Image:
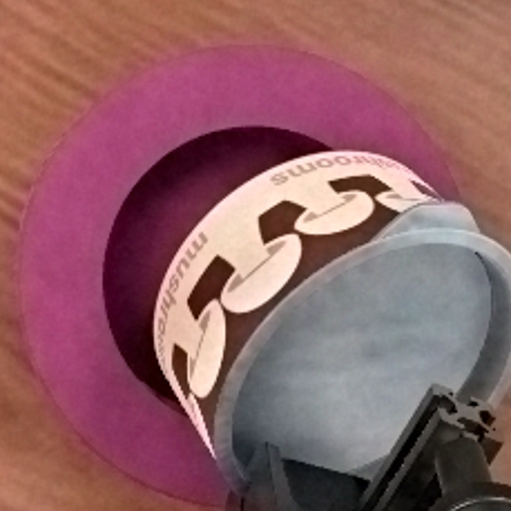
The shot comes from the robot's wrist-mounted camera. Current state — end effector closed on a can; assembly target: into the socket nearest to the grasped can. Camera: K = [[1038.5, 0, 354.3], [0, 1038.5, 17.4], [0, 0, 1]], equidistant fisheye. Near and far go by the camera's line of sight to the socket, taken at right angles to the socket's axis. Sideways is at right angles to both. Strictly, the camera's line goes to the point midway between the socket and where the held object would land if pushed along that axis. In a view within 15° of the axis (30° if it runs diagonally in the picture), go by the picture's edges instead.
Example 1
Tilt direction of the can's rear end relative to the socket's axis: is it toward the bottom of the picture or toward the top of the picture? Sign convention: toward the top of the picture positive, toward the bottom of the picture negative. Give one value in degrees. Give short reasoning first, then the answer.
Leading end at (303, 291)
30 mm back along its center line: (379, 379)
If it were straight, that would be at (352, 306)
The difference has a component of 64.1 px toward the bottom of the picture
At about 5.53 px/mm, that's 64.1 / 5.53 = 11.6 mm
Its rear end leans asin(11.6 / 30) = 23° that way, so its leading end points toward the top of the picture
Answer: -23
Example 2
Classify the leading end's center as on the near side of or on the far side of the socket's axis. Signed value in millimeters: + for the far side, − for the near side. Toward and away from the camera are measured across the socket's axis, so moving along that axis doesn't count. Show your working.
Leading end at (303, 291), socket at (257, 280)
Gap along the axis ≈ 18.1 mm
Pushed straight in, it lands at (280, 284)
Its miss has a component of 22.6 px to the far side
Scale that way ≈ 4.43 px/mm
Offset = 22.6 / 4.43 = 5.1 mm
Answer: 5.1
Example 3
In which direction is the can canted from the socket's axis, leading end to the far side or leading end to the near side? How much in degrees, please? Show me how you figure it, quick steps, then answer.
Leading end at (303, 291)
30 mm back along its center line: (379, 379)
If it were straight, that would be at (352, 306)
The difference has a component of 56.8 px to the far side
At about 5.22 px/mm, that's 56.8 / 5.22 = 10.9 mm
Its rear end leans asin(10.9 / 30) = 21° that way, so its leading end points to the near side
Answer: near side, 21 degrees
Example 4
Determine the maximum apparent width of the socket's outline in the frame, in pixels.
306 px
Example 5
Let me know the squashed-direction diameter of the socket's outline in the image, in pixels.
298 px
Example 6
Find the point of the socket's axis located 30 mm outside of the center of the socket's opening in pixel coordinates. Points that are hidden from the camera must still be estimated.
(296, 292)
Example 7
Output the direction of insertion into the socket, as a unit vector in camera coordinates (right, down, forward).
[-0.33, 0.17, 0.93]
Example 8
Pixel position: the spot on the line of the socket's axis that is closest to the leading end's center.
(279, 287)
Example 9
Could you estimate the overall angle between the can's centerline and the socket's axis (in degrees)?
32 degrees
